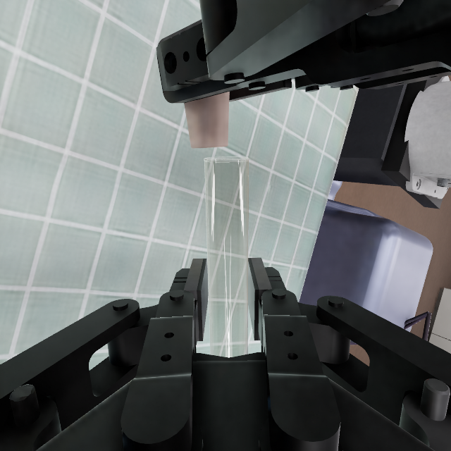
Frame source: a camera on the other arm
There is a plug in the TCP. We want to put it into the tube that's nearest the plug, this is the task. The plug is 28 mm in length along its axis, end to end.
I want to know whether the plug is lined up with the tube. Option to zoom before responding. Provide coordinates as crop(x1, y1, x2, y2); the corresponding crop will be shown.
crop(160, 80, 270, 190)
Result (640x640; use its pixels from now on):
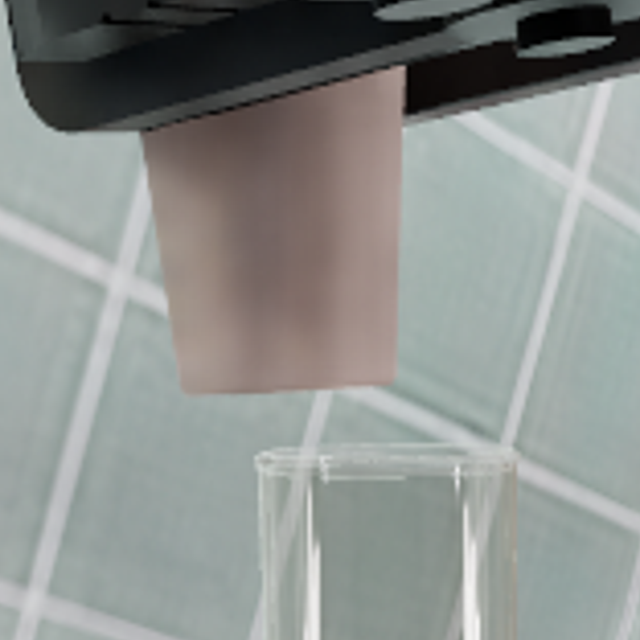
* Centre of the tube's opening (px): (387, 452)
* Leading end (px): (289, 391)
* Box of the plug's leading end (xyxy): [180, 385, 397, 398]
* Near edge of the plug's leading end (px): (285, 391)
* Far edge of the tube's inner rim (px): (384, 446)
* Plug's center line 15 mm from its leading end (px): (274, 170)
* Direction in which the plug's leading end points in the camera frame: [0.06, 0.97, 0.23]
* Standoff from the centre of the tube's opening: 4.5 mm
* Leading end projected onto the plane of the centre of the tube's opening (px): (290, 455)
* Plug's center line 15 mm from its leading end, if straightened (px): (283, 169)
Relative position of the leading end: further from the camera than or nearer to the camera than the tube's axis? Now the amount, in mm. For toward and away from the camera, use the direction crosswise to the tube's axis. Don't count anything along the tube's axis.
Unclear from this view: somewhere between 13.0 mm nearer and 9.0 mm further. I'd look again from closer, or from another side.
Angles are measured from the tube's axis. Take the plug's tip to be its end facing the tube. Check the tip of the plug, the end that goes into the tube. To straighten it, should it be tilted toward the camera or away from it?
Away from it
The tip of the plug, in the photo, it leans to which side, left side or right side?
right
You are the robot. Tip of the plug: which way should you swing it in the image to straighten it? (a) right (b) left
b
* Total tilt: 2.8°
